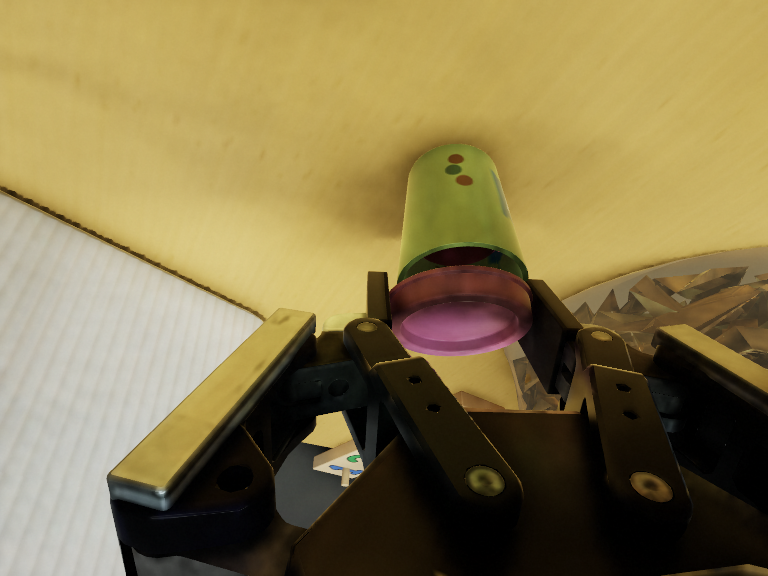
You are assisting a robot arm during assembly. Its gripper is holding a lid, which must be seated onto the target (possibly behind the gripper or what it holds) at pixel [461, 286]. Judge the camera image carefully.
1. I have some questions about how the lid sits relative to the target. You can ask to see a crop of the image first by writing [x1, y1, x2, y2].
[300, 150, 560, 410]
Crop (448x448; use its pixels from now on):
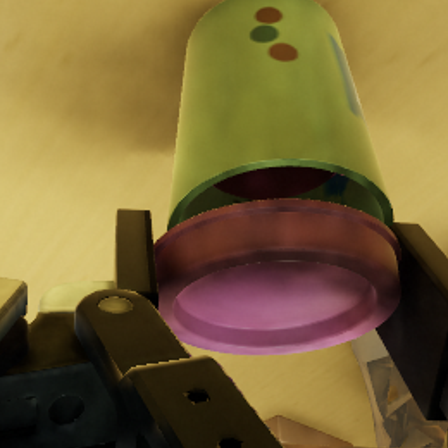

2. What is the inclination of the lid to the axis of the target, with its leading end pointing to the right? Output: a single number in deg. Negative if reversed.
0

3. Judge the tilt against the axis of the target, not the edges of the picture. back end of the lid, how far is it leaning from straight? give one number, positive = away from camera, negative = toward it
+7°
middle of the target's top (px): (278, 234)
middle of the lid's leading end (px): (269, 266)
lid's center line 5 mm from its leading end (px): (271, 289)
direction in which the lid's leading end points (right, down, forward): [0.00, -0.87, 0.50]
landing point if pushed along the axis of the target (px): (267, 234)
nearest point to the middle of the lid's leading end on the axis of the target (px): (281, 265)
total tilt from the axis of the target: 7 deg
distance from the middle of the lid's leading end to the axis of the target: 2.3 mm
